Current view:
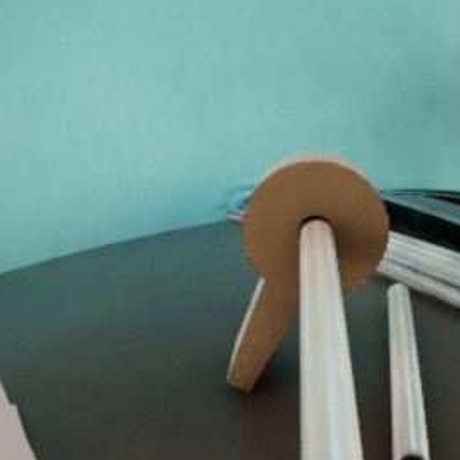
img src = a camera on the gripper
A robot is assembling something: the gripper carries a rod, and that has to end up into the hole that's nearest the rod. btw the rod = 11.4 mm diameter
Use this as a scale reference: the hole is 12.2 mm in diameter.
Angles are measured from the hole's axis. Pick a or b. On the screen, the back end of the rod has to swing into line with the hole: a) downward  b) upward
b
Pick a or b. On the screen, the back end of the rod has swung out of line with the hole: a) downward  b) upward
a
